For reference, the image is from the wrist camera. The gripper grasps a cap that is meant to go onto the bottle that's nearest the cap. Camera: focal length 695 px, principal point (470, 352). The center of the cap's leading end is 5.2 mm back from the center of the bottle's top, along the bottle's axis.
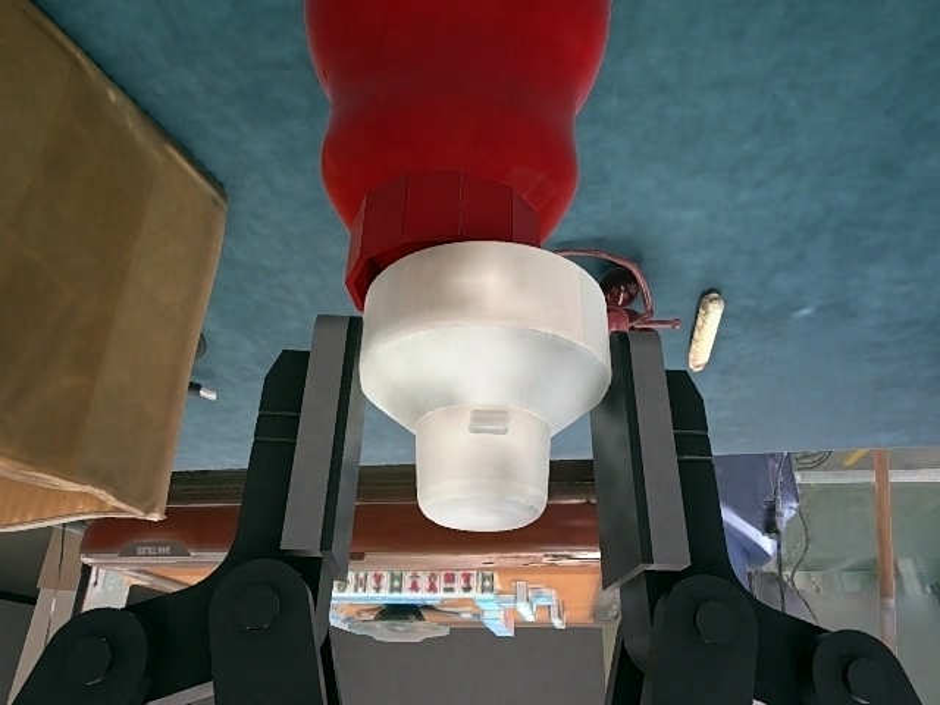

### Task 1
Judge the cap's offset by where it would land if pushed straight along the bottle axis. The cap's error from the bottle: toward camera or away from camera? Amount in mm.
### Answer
Toward camera, 2.6 mm.

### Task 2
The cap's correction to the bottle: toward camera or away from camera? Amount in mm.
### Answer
Away from camera, 2.6 mm.

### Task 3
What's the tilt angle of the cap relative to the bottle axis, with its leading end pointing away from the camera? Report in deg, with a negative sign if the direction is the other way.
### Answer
+1

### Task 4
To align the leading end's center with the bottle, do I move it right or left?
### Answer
left

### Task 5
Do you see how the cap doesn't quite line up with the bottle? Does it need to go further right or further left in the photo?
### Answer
It needs to go further left.

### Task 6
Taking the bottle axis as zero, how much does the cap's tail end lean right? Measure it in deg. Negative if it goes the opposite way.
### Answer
0

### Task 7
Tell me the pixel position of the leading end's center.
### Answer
(484, 312)

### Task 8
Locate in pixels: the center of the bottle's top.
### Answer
(444, 293)

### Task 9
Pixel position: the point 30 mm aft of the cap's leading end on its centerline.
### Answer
(482, 478)

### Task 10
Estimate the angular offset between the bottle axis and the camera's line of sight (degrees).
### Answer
58°

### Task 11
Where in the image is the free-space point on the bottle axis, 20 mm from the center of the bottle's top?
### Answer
(439, 394)

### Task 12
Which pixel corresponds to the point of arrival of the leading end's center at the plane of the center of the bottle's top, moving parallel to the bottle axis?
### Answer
(485, 287)

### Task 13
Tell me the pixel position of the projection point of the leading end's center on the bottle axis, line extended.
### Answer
(443, 318)

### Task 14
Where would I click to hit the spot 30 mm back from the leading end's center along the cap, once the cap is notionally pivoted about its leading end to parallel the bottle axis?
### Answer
(482, 479)

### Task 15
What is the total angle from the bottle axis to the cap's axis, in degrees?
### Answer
1°
